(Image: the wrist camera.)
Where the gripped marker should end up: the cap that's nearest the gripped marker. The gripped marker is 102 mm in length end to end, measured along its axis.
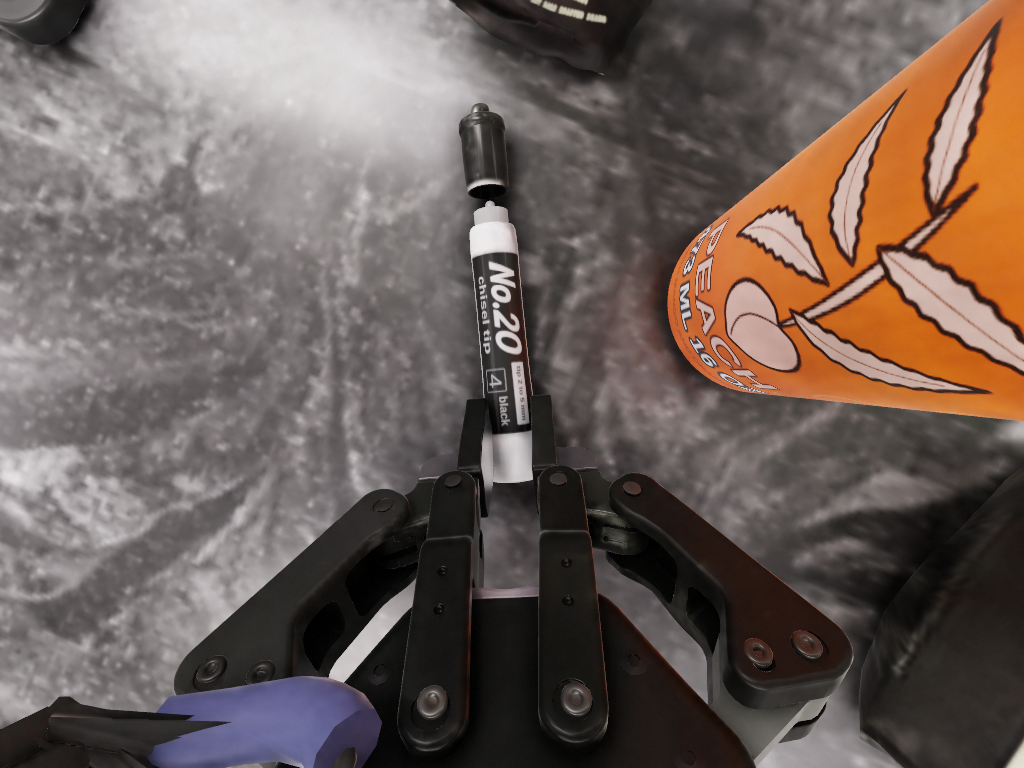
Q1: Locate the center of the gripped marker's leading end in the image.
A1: (489, 201)
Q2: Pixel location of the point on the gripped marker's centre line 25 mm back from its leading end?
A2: (496, 268)
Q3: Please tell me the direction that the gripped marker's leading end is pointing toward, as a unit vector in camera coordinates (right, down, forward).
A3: [-0.10, -1.00, 0.00]
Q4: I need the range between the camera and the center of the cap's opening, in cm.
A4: 19.2 cm
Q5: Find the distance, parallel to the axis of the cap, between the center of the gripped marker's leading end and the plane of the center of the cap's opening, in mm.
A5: 4 mm
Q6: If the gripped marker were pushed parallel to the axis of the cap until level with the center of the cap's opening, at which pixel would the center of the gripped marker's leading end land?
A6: (488, 190)
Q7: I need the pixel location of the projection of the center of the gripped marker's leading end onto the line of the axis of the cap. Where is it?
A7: (489, 202)
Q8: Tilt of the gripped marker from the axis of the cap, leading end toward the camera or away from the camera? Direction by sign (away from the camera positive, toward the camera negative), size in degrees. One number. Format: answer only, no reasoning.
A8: 1.3
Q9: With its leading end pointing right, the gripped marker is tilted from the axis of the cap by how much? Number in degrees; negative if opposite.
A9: 0.0
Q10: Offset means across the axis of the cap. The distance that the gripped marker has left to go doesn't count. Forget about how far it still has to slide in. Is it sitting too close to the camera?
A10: Yes
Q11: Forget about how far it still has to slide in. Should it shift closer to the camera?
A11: No
